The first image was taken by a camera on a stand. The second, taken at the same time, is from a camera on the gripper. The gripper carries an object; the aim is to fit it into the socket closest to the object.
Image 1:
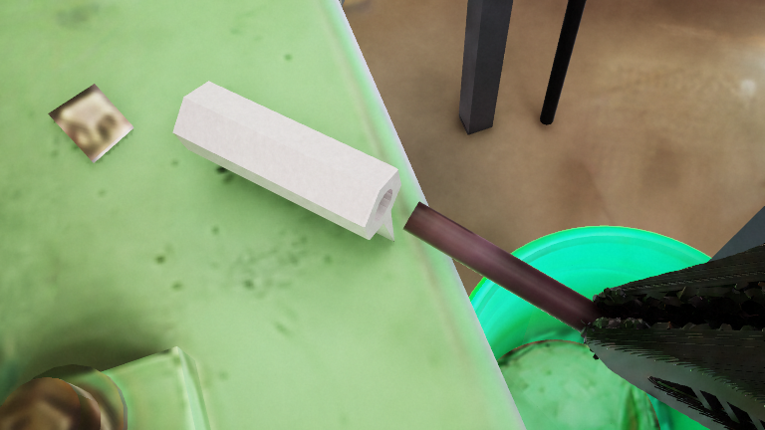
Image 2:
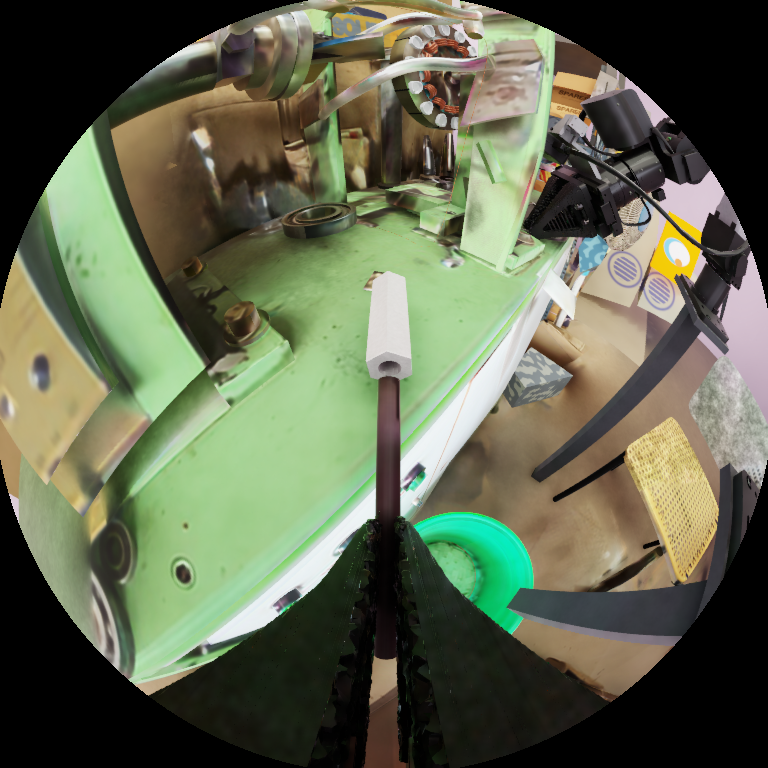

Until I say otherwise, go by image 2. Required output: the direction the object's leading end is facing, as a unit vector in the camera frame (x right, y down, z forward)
[0.01, -0.91, 0.42]

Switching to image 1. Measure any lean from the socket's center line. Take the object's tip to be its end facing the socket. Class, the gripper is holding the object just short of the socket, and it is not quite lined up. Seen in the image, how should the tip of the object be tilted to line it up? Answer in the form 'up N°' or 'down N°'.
down 4°

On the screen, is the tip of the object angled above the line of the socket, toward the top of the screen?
Yes

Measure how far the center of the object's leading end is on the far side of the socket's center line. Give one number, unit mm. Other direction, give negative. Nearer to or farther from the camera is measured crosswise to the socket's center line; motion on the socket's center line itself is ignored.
-2.2

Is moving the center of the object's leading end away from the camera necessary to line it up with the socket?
Yes

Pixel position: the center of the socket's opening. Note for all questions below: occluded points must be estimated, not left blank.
(383, 205)

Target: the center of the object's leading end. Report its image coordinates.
(410, 215)

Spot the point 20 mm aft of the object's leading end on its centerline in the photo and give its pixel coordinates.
(486, 259)

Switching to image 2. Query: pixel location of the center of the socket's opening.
(389, 368)

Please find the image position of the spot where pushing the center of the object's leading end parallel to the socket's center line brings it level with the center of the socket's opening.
(388, 364)

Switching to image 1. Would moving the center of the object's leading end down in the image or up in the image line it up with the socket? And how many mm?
0.6 mm down

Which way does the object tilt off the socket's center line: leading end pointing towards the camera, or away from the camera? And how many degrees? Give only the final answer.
11 degrees towards

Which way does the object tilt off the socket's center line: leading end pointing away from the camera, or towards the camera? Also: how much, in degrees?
11 degrees towards

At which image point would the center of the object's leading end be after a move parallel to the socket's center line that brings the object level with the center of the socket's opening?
(382, 201)

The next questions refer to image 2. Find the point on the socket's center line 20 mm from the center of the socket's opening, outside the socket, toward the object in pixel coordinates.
(389, 415)

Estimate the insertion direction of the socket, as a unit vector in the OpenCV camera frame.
[0.02, -0.80, 0.60]

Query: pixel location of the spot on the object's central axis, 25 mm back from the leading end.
(388, 453)

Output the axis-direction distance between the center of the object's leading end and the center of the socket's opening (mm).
7.5

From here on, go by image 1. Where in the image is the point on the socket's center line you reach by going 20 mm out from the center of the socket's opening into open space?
(459, 241)

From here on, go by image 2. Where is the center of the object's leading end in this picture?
(388, 381)

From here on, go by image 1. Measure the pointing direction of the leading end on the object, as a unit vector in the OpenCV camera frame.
[-0.86, -0.50, 0.07]

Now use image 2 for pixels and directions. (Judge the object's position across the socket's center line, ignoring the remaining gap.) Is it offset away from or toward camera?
Toward

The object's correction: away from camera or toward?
Away from the camera.
